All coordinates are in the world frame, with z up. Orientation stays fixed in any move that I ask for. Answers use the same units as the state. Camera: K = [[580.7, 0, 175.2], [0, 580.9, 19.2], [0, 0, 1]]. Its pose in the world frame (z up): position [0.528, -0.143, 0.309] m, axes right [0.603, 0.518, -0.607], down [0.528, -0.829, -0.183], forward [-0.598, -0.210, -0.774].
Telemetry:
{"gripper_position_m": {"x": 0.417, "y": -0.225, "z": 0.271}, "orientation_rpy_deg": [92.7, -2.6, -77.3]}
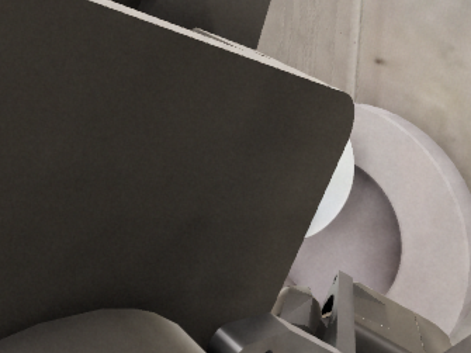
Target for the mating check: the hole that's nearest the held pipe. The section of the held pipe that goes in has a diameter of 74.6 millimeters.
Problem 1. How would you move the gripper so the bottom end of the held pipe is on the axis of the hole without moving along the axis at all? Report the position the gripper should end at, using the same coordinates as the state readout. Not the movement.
{"x": 0.450, "y": -0.240, "z": 0.271}
